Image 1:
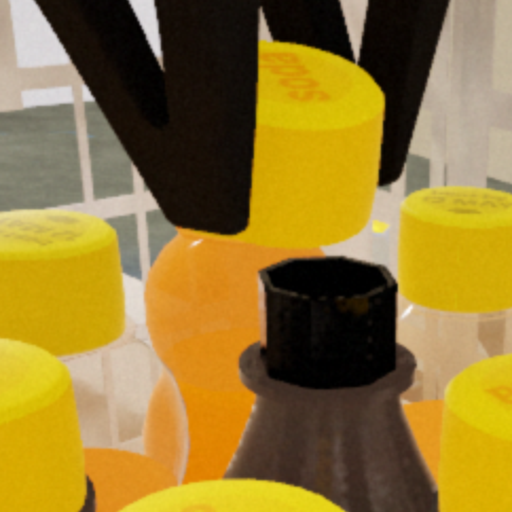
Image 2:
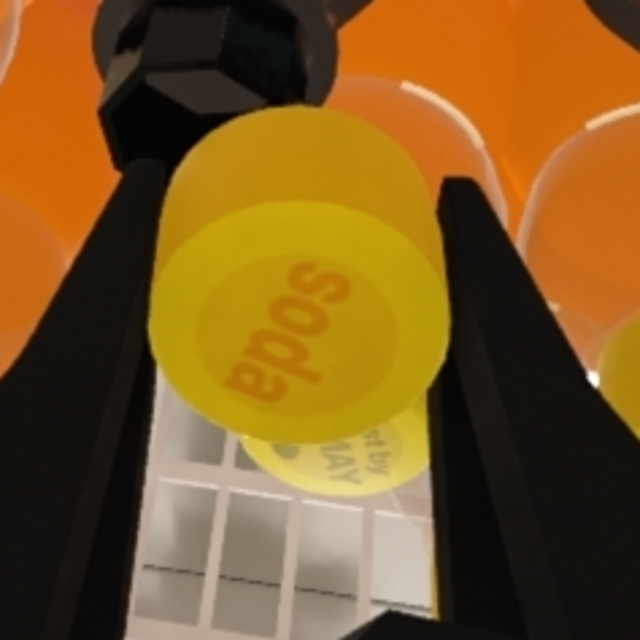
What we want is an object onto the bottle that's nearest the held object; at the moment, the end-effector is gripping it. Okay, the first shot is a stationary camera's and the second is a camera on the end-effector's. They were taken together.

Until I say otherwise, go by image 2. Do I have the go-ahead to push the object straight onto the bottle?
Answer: No. Swing the object's back end 3° left and 13° farther from the camera, pivoting on its leading end. Shift the object 12.2 mm left and 4.1 mm farther from the camera. Then slide it straight on.
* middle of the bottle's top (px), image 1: (326, 276)
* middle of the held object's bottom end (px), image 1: (278, 201)
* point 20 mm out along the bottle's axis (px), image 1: (325, 152)
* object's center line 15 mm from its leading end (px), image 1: (284, 104)
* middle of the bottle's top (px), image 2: (196, 136)
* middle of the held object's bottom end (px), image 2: (297, 224)
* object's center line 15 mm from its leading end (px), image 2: (298, 311)
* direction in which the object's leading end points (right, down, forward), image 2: [0.04, -0.45, 0.89]
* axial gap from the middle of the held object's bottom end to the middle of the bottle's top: 15.2 mm
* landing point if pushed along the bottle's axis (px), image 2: (309, 127)
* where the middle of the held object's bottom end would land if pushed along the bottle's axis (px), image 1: (281, 298)
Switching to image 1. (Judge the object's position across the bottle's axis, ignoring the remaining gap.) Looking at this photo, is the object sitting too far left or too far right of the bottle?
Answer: It's sitting too far left.
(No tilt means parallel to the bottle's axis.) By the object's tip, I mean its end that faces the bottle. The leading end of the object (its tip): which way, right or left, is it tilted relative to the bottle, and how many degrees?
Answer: Left, 5°
